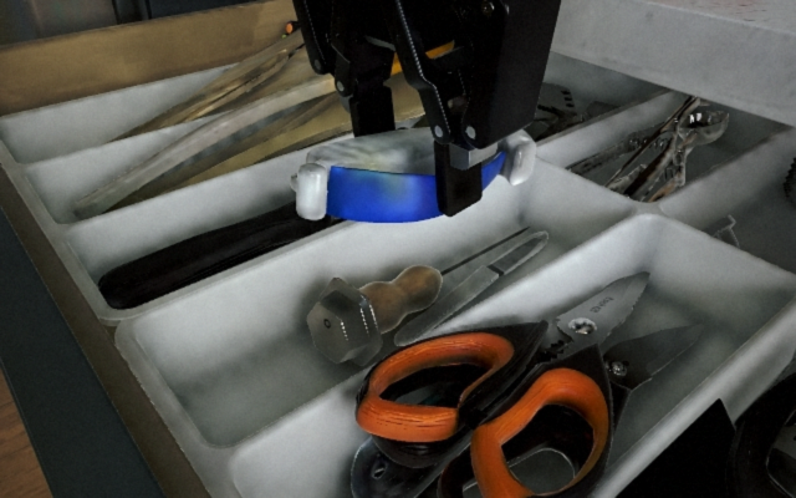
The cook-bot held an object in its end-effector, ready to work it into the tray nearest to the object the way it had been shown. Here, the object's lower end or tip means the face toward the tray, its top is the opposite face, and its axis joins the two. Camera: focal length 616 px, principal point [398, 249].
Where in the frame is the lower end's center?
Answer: [422, 189]

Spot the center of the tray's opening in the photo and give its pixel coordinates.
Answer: [417, 258]

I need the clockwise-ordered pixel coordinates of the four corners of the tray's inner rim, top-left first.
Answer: [123, 324], [524, 153], [643, 207], [213, 458]

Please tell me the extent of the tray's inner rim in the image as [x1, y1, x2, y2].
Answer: [123, 153, 643, 458]

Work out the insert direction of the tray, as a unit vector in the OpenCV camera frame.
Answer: [0.00, 0.82, 0.58]

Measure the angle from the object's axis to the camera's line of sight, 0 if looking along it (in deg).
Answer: 66°

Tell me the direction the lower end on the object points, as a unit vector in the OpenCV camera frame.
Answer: [-0.10, 0.86, 0.50]

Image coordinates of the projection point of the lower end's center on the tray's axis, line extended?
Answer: [419, 200]

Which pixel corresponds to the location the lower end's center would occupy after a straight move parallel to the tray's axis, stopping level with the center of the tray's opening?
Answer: [420, 246]

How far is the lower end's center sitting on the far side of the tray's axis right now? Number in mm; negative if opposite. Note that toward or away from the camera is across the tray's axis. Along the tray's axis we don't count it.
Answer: +10

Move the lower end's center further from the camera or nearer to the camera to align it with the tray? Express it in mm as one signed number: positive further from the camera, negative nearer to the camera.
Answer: -10

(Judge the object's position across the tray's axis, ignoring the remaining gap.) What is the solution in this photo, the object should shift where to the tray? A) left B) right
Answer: A

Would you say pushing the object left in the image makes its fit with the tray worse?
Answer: No

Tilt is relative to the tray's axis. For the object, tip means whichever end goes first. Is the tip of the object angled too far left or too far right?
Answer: Too far left

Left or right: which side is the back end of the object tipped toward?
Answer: Right

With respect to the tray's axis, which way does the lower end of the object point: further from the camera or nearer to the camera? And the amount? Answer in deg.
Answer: nearer, 5°

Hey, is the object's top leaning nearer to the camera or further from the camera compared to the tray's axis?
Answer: further

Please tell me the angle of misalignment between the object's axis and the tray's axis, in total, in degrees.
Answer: 7°
